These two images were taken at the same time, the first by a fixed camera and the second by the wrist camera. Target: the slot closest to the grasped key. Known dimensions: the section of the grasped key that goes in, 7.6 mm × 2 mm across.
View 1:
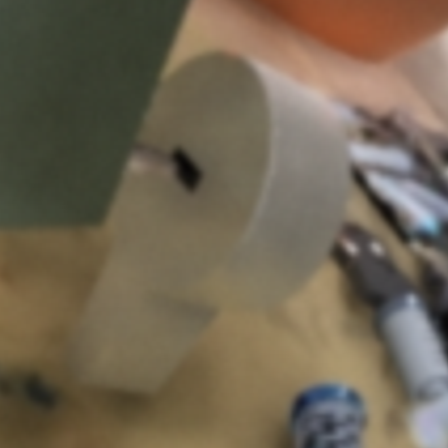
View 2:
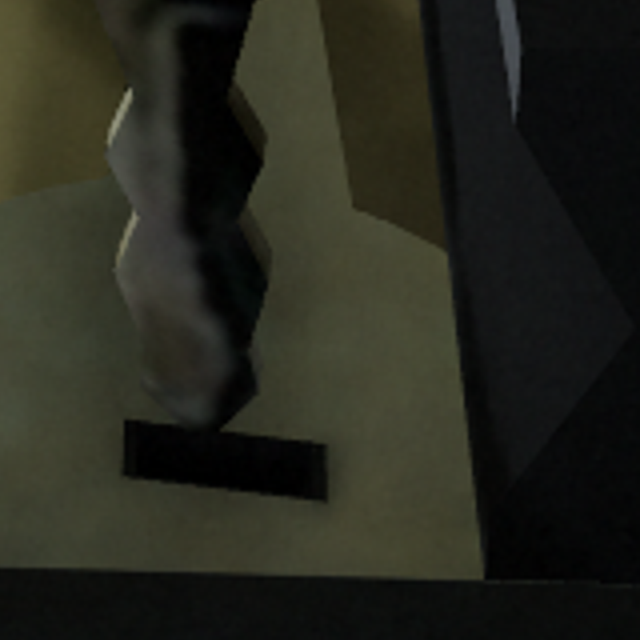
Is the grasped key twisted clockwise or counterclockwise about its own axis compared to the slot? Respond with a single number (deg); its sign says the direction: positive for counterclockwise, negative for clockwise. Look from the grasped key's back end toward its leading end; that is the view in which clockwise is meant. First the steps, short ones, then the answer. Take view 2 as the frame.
Across its leading end, its midline runs from (166, 414) to (241, 418)
Matched to the slot, that would run from (166, 416) to (241, 415)
So it's rolled about 5° clockwise
Answer: -5

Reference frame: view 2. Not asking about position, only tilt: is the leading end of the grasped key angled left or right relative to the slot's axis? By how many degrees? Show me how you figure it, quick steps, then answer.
Leading end at (203, 416)
20 mm back along its center line: (185, 130)
If it were straight, that would be at (264, 125)
The difference has a component of 76.5 px left
At about 21.02 px/mm, that's 76.5 / 21.02 = 3.6 mm
Its back end leans asin(3.6 / 20) = 10° that way, so its leading end points right
Answer: 10° right

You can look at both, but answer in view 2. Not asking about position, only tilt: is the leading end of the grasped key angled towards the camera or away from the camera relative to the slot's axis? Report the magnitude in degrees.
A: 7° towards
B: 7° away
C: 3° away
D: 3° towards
C
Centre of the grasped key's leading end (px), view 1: (174, 168)
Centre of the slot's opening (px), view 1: (184, 169)
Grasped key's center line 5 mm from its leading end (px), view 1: (153, 161)
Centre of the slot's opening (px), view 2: (224, 460)
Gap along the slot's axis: 3.1 mm
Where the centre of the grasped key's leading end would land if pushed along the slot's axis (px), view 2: (194, 458)
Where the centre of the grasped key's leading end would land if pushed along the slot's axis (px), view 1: (188, 173)

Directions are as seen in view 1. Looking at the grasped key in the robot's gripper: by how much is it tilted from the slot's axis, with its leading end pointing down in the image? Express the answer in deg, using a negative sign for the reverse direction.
-2

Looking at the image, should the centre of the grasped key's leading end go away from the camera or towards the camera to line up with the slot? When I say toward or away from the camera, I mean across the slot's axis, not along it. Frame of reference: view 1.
Away

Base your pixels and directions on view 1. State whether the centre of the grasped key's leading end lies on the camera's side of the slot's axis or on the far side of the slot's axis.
Camera's side

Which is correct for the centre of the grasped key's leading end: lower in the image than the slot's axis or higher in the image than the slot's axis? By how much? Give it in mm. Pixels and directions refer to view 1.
0.4 mm lower

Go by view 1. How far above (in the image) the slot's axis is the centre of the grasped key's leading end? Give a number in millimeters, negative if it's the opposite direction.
-0.4
